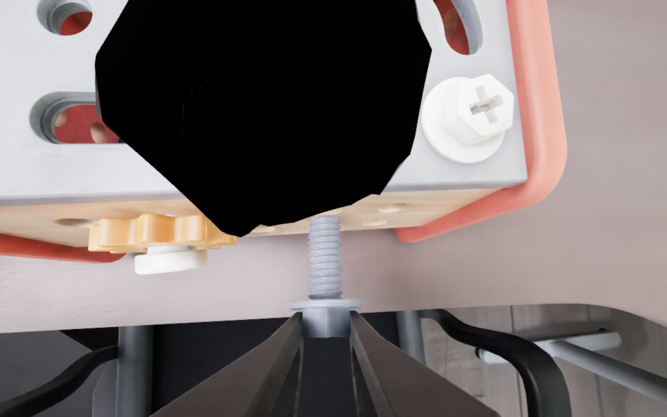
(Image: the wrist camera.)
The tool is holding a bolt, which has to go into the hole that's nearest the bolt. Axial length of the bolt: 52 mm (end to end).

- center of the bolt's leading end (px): (325, 219)
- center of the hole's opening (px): (325, 211)
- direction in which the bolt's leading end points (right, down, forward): [-0.03, -0.92, 0.38]
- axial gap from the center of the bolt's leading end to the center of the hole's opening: 0.0028 m
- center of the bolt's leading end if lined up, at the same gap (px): (325, 217)
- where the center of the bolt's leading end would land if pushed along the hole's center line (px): (325, 213)
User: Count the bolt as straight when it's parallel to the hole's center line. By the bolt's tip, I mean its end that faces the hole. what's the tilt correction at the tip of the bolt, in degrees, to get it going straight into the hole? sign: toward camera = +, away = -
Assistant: +7°
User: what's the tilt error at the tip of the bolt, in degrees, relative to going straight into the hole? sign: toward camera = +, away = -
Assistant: -7°
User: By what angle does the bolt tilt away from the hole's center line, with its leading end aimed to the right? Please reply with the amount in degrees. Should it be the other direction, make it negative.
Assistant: 4
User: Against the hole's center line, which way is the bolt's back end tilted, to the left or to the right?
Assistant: left
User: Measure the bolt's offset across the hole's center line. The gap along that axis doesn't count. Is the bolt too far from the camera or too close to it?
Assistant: Too far from the camera, by 3.9 mm.
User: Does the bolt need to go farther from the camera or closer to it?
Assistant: Closer to the camera, by 3.9 mm.
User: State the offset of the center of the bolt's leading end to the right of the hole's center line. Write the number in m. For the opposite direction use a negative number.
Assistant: -0.0002
